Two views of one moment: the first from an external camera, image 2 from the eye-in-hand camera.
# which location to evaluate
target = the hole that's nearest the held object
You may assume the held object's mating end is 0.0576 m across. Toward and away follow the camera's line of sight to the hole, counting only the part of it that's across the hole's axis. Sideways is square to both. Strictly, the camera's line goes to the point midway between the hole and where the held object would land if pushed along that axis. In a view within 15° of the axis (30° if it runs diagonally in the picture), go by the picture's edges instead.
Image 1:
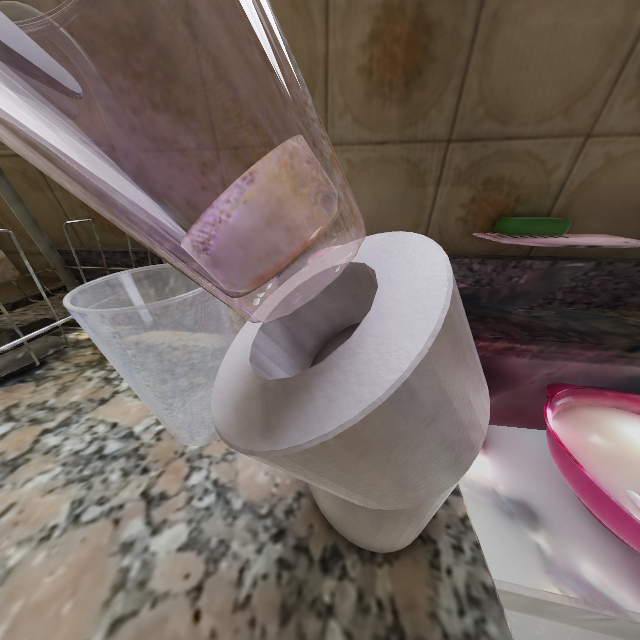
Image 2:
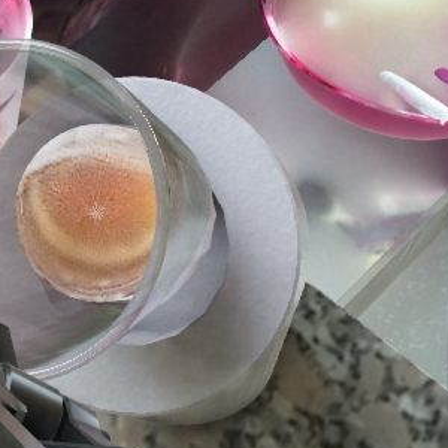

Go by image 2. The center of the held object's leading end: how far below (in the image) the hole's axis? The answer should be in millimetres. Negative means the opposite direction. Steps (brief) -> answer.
Leading end at (127, 213), hole at (127, 242)
Gap along the axis ≈ 12.7 mm
Pushed straight in, it lands at (137, 214)
Its miss has a component of 28.1 px toward the top of the picture
Scale that way ≈ 3.44 px/mm
Offset = 28.1 / 3.44 = 8.2 mm
So: -8.2
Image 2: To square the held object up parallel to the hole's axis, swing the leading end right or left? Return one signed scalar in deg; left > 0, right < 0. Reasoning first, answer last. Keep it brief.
Leading end at (127, 213)
50 mm back along its center line: (70, 210)
If it were straight, that would be at (79, 208)
The difference has a component of 8.8 px left
At about 4.18 px/mm, that's 8.8 / 4.18 = 2.1 mm
Its back end leans asin(2.1 / 50) = 2° that way, so its leading end points right
So: 2
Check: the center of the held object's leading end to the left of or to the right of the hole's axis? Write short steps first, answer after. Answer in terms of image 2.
Leading end at (127, 213), hole at (127, 242)
Gap along the axis ≈ 12.7 mm
Pushed straight in, it lands at (137, 214)
Its miss has a component of 10.3 px right
Scale that way ≈ 3.35 px/mm
Offset = 10.3 / 3.35 = 3.1 mm
So: right
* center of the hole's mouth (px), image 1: (306, 311)
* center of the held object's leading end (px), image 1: (305, 273)
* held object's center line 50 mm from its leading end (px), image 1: (176, 115)
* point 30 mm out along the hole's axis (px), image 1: (251, 248)
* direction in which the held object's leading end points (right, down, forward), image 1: [0.59, 0.66, 0.47]
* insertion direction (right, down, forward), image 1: [0.56, 0.66, 0.51]
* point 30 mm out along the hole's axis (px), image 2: (102, 243)
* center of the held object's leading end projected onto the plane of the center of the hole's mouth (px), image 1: (324, 298)
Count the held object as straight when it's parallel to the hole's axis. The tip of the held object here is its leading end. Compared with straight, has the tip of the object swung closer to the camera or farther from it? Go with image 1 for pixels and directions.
closer
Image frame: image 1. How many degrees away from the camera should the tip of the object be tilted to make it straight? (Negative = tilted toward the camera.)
2°
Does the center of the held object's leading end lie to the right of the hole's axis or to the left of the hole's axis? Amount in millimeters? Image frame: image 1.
right, 8.7 mm
